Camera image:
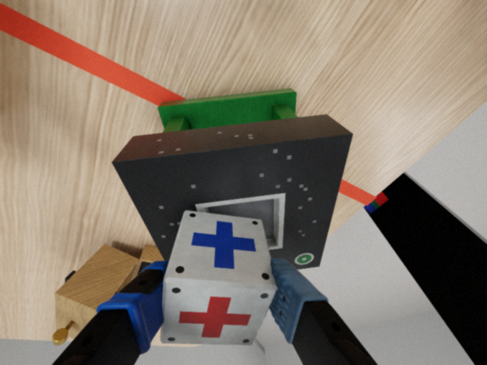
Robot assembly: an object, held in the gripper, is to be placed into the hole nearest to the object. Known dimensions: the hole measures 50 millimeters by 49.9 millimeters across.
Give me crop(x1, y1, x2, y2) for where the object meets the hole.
crop(80, 105, 340, 365)
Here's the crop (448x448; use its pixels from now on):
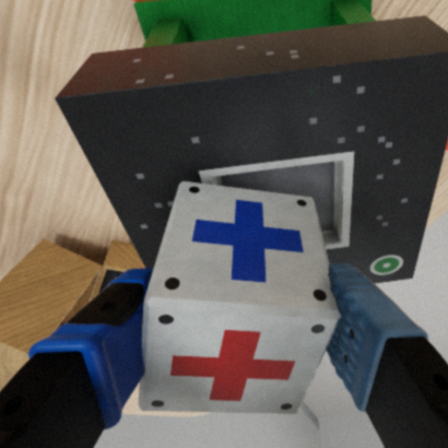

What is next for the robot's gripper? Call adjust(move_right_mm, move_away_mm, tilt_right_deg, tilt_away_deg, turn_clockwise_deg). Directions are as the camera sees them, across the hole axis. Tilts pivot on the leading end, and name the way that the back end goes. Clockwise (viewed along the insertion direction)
adjust(18.2, 2.0, 1, 8, -17)

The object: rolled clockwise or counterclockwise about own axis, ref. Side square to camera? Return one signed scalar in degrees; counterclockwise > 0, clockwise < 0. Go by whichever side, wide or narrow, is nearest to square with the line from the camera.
-7

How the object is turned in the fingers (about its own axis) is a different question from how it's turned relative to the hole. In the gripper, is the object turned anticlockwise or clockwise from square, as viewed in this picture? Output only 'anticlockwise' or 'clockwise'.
clockwise
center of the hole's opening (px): (283, 213)
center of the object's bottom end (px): (238, 236)
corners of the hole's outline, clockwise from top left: (211, 177), (343, 160), (340, 242), (233, 256)
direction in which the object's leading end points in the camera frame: [-0.08, -0.47, 0.88]
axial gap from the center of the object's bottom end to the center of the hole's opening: 12 mm
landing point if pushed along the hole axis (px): (238, 213)
